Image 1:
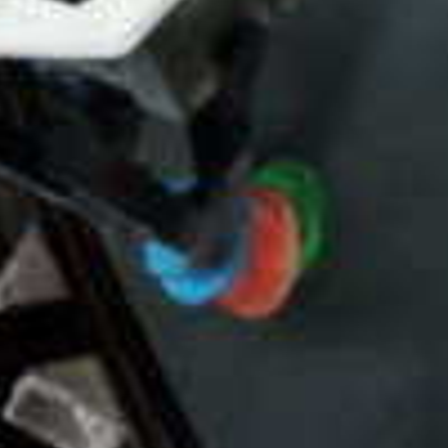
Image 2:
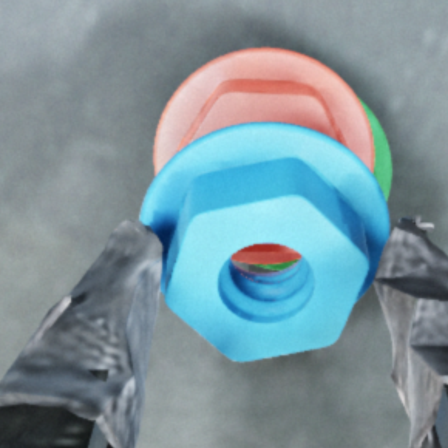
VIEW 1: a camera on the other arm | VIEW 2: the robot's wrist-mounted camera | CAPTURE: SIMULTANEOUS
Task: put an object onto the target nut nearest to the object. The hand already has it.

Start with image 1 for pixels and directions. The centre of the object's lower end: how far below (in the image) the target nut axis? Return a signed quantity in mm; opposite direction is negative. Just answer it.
-5.4
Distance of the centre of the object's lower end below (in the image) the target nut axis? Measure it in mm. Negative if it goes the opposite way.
-5.4
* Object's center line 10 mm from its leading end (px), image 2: (265, 271)
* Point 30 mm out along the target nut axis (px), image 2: (270, 232)
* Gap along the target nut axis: 8.7 mm
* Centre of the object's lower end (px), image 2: (264, 230)
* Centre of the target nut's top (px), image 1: (224, 255)
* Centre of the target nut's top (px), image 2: (265, 174)
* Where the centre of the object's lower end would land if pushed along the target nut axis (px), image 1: (230, 233)
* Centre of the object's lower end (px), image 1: (207, 236)
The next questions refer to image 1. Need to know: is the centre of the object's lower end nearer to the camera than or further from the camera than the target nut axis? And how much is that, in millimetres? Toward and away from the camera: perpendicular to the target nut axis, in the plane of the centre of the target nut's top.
2.3 mm nearer
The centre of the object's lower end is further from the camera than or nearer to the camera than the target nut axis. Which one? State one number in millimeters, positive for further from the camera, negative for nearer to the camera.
-2.3
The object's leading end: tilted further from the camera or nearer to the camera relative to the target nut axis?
Further
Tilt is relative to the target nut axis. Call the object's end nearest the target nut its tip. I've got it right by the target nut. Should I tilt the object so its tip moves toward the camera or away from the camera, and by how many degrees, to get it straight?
Tip toward the camera, 5°
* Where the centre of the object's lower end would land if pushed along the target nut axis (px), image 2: (263, 213)
